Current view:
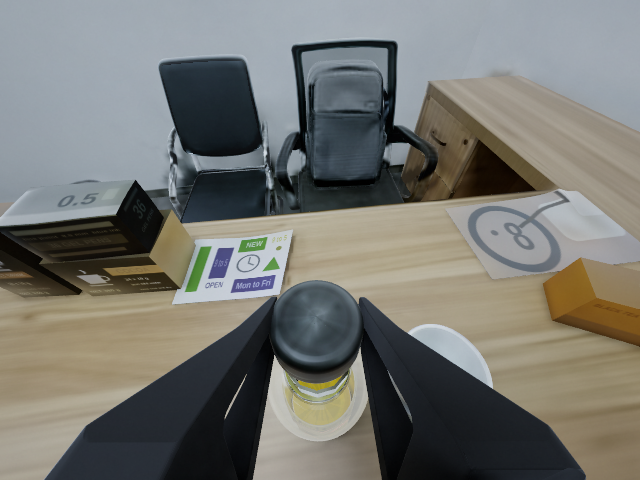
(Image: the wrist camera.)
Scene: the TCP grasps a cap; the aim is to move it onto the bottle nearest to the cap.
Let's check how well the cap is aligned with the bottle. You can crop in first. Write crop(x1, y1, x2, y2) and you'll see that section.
crop(240, 270, 390, 420)
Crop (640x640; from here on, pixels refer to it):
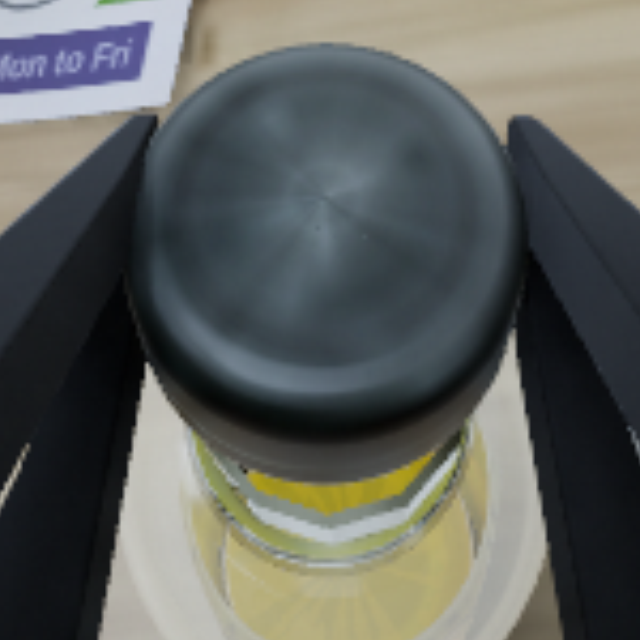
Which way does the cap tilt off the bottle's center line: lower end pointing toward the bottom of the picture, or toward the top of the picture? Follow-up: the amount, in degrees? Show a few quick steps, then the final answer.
Lower end at (326, 274)
10 mm back along its center line: (325, 234)
If it were straight, that would be at (323, 243)
The difference has a component of 8.9 px toward the top of the picture
At about 9.57 px/mm, that's 8.9 / 9.57 = 0.9 mm
Its top leans asin(0.9 / 10) = 5° that way, so its lower end points toward the bottom of the picture
Answer: down, 5 degrees
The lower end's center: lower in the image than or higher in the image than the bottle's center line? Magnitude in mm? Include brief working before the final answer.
Lower end at (326, 274), bottle at (331, 358)
Gap along the axis ≈ 19.8 mm
Pushed straight on, it lands at (330, 325)
Its miss has a component of 32.2 px toward the top of the picture
Scale that way ≈ 8.47 px/mm
Offset = 32.2 / 8.47 = 3.8 mm
Answer: higher, 3.8 mm
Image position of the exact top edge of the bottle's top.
(332, 216)
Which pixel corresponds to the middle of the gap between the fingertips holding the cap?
(333, 157)
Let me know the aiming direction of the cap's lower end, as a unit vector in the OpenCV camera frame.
[0.00, 0.71, 0.71]
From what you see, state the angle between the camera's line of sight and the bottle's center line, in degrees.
14 degrees
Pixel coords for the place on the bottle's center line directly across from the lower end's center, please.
(327, 310)
